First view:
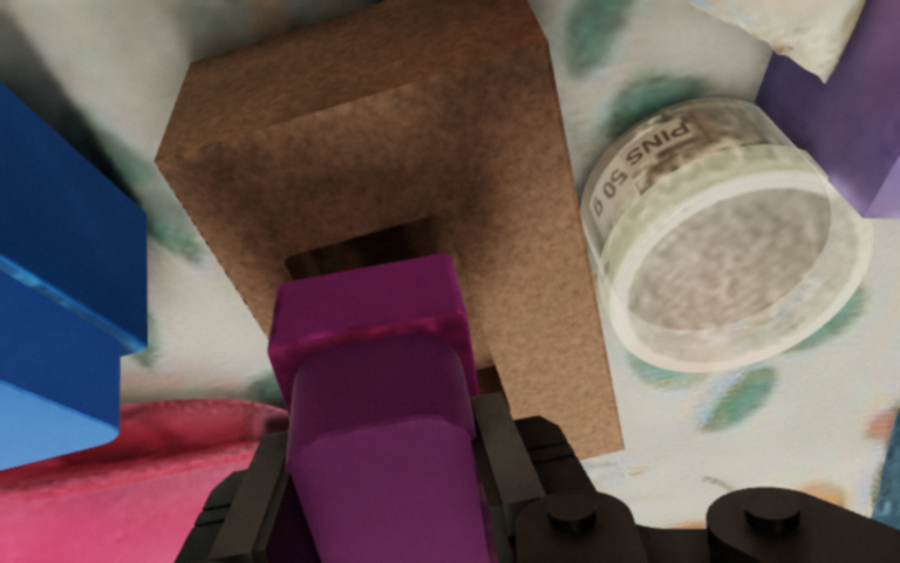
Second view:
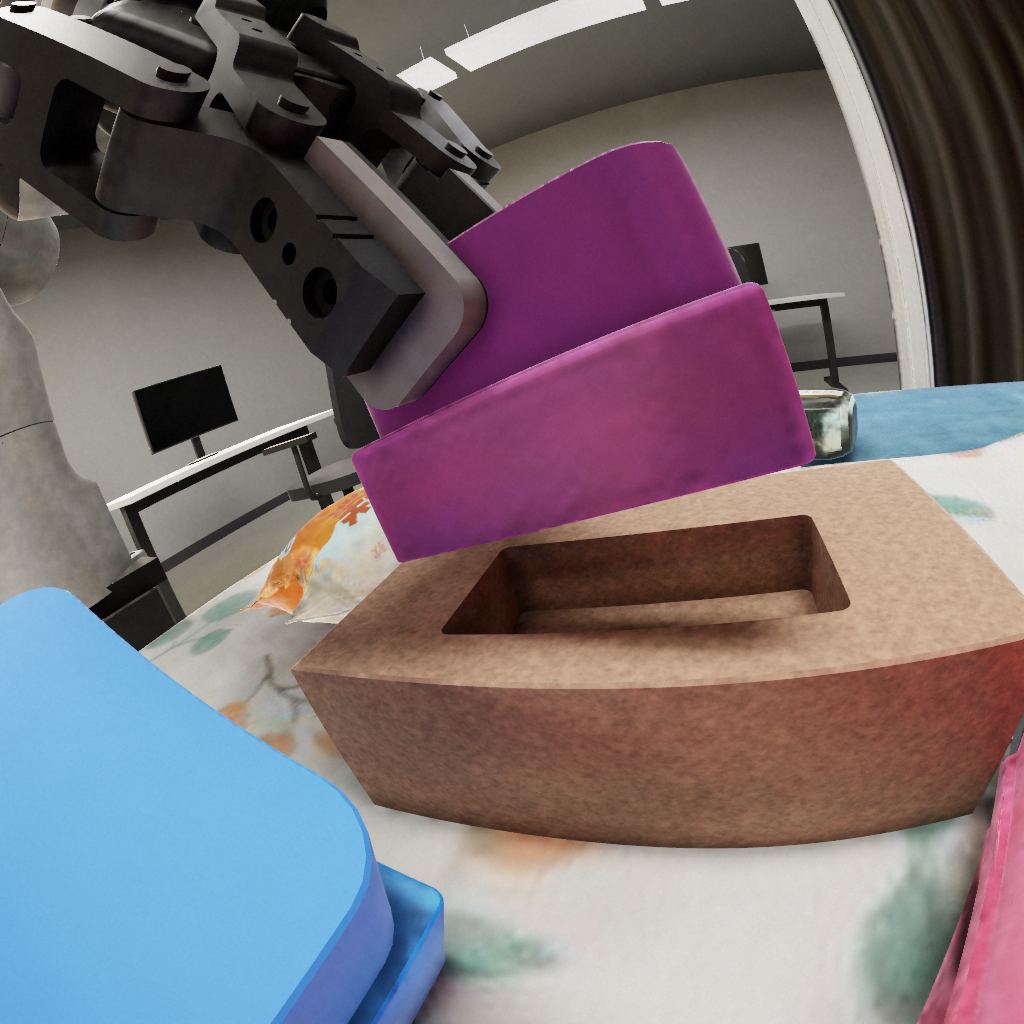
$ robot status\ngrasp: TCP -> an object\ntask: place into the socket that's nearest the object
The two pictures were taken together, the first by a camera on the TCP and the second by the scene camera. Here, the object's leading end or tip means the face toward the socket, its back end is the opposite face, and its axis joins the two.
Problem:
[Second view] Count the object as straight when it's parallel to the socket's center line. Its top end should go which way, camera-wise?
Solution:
Toward the camera.
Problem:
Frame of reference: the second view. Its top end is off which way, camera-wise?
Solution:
Away from the camera.
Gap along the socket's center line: 17.6 mm
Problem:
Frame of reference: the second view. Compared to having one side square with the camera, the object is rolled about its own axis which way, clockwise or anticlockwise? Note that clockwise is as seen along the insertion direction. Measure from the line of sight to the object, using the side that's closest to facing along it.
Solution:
Clockwise
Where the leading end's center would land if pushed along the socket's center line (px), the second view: (620,585)
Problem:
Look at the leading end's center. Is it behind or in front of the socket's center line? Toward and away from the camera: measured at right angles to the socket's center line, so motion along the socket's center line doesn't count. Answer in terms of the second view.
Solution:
In front
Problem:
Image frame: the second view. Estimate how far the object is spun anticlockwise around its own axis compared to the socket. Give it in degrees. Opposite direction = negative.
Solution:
-8
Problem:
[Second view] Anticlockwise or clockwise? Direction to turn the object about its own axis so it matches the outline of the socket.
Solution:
Anticlockwise
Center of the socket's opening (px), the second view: (642,573)
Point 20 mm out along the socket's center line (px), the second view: (621,460)
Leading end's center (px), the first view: (395,403)
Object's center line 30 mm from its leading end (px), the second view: (524,298)
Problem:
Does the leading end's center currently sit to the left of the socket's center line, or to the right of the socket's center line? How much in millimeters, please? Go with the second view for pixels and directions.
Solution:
Left, 3.9 mm
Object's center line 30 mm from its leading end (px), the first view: (405,522)
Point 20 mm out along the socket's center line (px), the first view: (417,418)
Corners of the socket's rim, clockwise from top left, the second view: (503,547), (809,513), (853,608), (437,634)
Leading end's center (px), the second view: (600,485)
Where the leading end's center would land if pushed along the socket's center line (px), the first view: (391,339)
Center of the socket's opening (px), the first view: (410,345)
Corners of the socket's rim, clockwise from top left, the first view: (281,258), (442,212), (512,413), (387,445)
